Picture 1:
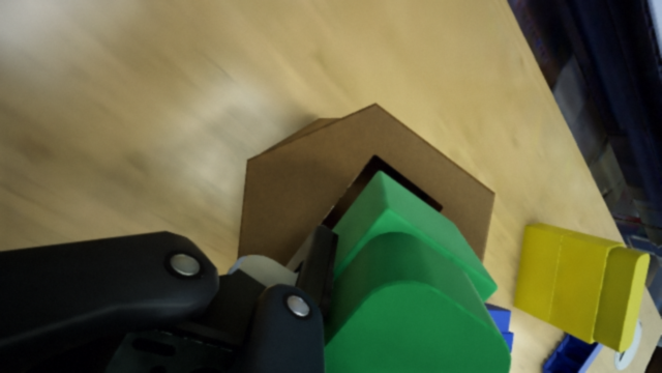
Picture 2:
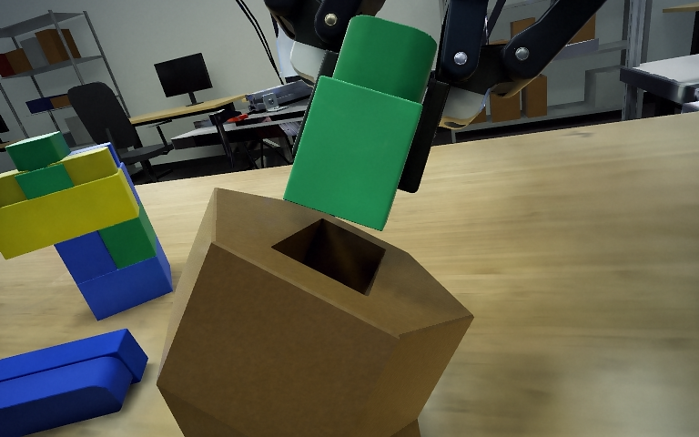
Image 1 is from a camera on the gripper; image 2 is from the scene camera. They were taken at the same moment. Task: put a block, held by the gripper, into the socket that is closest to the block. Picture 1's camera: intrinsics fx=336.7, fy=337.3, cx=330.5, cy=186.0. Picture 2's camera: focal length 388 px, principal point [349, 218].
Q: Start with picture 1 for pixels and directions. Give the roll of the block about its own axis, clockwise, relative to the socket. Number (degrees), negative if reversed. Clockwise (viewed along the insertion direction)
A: -1
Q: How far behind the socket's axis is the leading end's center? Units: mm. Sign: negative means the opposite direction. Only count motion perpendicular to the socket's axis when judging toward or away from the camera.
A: 3
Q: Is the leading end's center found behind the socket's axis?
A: Yes
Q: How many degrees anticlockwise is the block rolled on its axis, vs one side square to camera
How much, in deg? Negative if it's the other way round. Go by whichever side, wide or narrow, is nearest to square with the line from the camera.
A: -35
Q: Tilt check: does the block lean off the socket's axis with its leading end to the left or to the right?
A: Left
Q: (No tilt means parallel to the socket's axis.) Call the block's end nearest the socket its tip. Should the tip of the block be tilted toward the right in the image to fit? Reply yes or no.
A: yes
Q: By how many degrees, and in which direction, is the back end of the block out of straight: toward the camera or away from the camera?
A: 9°, away from the camera
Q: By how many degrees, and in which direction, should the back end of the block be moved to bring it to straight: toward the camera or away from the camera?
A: 9°, toward the camera
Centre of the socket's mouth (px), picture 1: [355, 245]
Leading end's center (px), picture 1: [359, 266]
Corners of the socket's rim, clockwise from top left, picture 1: [374, 153], [444, 207], [338, 332], [275, 281]
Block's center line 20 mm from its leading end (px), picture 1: [359, 300]
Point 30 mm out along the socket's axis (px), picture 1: [349, 272]
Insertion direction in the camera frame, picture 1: [0.14, -0.09, 0.99]
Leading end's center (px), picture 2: [345, 212]
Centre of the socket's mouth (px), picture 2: [340, 248]
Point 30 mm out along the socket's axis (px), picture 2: [374, 175]
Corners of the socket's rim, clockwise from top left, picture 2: [270, 247], [322, 218], [386, 249], [368, 296]
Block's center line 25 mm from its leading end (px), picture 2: [365, 148]
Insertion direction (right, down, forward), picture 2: [-0.41, 0.89, 0.20]
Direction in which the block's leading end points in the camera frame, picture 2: [-0.30, 0.95, 0.07]
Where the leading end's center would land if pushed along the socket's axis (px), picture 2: [331, 242]
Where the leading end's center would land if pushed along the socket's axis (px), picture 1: [361, 255]
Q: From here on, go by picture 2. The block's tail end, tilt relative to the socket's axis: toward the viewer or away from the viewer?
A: Away
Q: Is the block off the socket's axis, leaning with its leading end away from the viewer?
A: No
